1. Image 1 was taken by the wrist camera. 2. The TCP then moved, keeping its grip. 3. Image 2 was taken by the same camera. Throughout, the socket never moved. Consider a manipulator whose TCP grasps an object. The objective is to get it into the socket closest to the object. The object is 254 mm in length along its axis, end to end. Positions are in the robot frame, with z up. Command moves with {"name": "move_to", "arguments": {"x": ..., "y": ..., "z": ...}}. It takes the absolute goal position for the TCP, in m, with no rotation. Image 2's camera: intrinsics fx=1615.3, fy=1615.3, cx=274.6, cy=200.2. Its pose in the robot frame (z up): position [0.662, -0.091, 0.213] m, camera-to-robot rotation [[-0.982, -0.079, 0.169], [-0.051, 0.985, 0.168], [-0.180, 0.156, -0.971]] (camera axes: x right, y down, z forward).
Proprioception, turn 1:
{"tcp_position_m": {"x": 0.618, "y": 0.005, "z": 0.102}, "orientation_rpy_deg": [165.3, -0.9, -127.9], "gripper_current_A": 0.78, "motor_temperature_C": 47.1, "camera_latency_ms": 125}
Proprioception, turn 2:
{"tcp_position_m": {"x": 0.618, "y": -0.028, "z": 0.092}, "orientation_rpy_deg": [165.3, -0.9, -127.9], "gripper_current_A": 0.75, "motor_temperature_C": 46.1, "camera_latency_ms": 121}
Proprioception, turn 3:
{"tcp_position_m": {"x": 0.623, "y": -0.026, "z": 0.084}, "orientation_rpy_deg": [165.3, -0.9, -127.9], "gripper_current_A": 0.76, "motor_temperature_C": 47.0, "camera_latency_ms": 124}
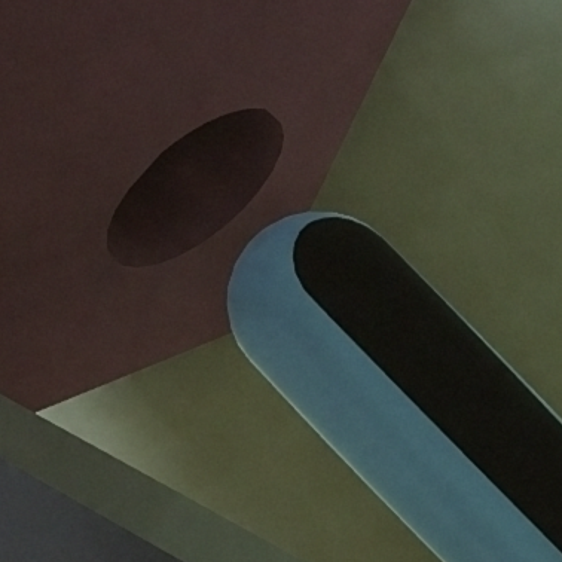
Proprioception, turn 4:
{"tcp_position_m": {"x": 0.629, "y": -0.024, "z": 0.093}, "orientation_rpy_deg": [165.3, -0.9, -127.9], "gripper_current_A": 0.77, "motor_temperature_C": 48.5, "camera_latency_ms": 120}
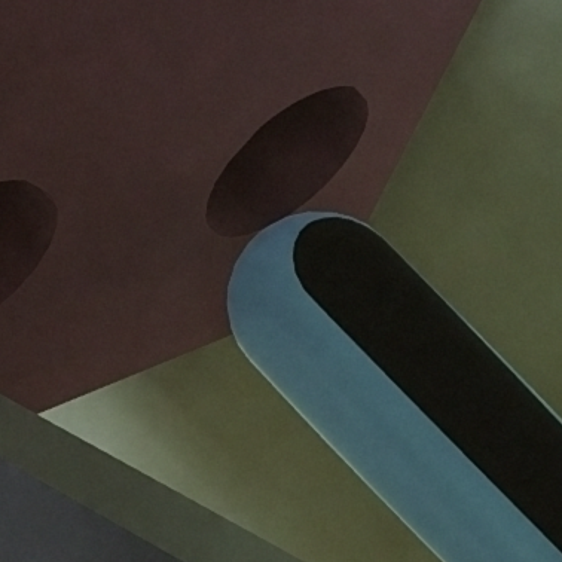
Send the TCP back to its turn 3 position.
{"name": "move_to", "arguments": {"x": 0.623, "y": -0.026, "z": 0.084}}
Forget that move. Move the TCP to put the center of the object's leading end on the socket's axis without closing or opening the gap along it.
{"name": "move_to", "arguments": {"x": 0.624, "y": -0.026, "z": 0.086}}
